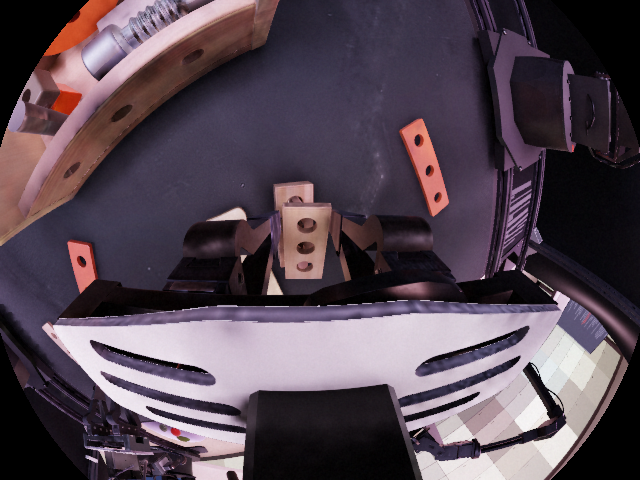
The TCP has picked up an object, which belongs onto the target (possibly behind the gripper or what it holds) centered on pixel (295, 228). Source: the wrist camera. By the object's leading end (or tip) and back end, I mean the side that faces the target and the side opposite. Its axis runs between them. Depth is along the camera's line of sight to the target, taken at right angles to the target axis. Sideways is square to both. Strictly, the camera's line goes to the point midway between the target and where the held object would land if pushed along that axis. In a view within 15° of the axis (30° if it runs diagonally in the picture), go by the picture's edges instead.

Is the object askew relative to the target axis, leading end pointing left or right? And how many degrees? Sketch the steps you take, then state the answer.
Leading end at [304, 243]
10 mm back along its center line: [305, 254]
If it were straight, that would be at [308, 250]
The difference has a component of 5.0 px left
At about 1.51 px/mm, that's 5.0 / 1.51 = 3.3 mm
Its back end leans asin(3.3 / 10) = 19° that way, so its leading end points right
Answer: right, 19°
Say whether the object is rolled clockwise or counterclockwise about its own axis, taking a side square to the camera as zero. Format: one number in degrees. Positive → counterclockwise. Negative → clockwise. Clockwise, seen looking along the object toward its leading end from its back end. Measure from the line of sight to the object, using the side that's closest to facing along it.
-4
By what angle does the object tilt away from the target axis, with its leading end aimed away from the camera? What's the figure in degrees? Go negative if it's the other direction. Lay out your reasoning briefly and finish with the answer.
Leading end at [304, 243]
10 mm back along its center line: [305, 254]
If it were straight, that would be at [308, 250]
The difference has a component of 2.2 px away from the camera
At about 1.27 px/mm, that's 2.2 / 1.27 = 1.7 mm
Its back end leans asin(1.7 / 10) = 10° that way, so its leading end points towards the camera
Answer: -10
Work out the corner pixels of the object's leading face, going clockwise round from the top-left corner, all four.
[282, 202], [330, 202], [321, 273], [285, 274]
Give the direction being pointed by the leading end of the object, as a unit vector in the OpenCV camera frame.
[-0.08, -0.70, 0.71]
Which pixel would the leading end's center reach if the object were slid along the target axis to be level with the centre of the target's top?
[296, 228]
